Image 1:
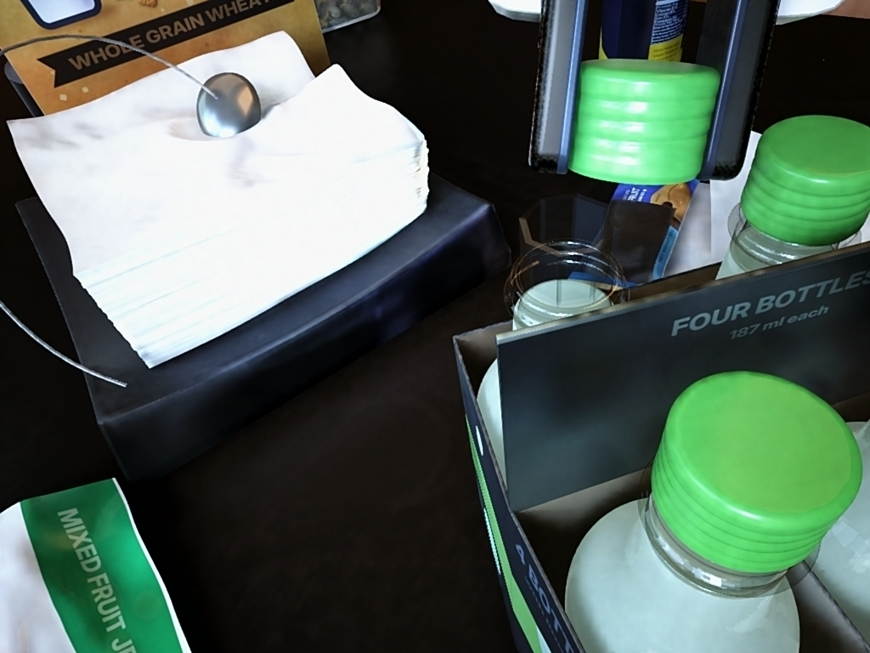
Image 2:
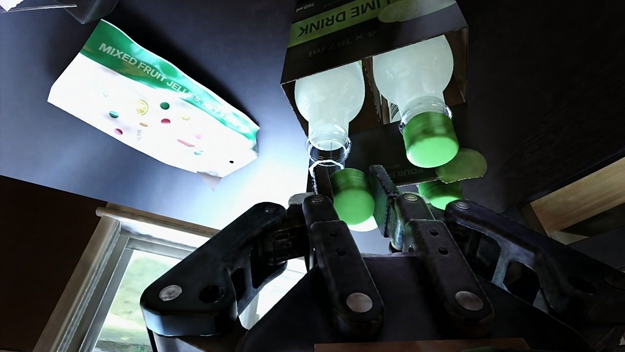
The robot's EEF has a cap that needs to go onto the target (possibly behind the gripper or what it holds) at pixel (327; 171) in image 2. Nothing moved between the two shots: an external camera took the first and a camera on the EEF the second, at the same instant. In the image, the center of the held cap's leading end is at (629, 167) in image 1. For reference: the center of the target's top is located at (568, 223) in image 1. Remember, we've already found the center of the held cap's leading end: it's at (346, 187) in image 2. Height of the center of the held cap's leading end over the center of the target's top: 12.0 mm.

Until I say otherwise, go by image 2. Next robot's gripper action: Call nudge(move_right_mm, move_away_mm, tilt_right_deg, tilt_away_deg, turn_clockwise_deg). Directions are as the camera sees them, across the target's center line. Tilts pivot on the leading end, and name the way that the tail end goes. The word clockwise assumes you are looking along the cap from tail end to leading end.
nudge(-10.8, 1.0, -6, 20, 0)
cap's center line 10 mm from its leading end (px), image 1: (638, 111)
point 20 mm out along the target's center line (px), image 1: (572, 136)
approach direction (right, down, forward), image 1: [0.12, 0.66, 0.74]
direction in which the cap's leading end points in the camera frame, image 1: [-0.02, 0.88, 0.48]
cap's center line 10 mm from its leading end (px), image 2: (349, 198)
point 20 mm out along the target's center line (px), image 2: (326, 200)
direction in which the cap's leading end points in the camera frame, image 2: [-0.05, -0.52, 0.85]
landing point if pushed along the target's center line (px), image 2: (346, 170)
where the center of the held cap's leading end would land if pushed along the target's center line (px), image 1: (622, 217)
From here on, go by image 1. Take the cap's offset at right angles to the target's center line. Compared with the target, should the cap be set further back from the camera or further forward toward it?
Further forward
